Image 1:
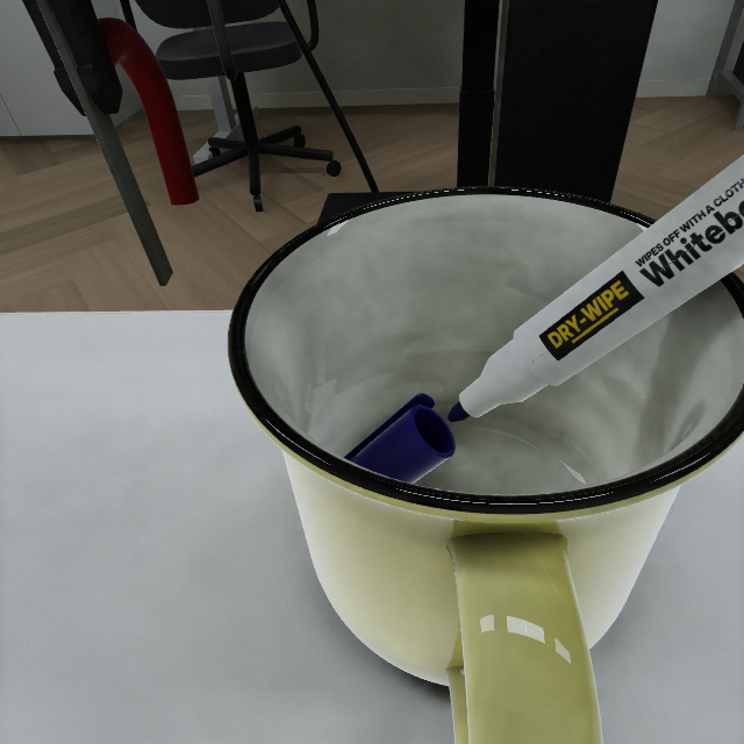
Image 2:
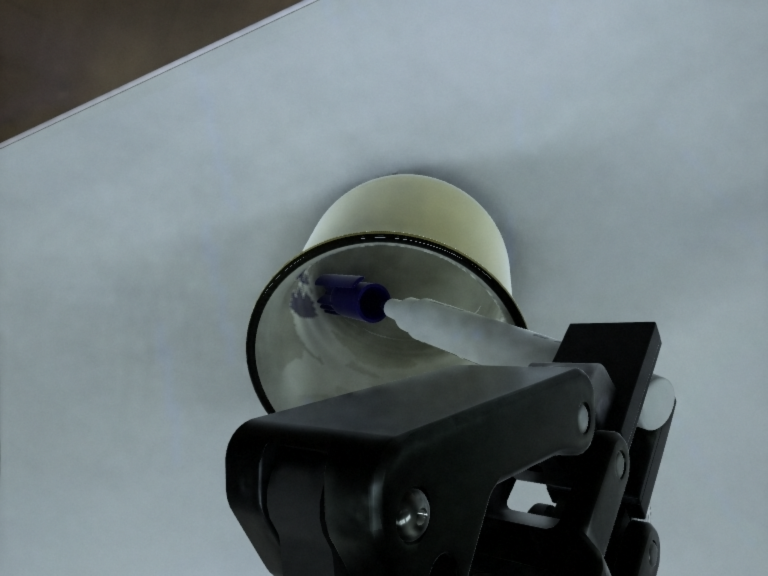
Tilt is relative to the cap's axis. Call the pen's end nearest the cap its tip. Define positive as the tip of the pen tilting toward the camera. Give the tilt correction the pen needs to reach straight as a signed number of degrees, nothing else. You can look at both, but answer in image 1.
6
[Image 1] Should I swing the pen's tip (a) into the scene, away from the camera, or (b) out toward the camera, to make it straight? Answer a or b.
b
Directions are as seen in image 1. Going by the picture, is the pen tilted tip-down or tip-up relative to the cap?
tip-up
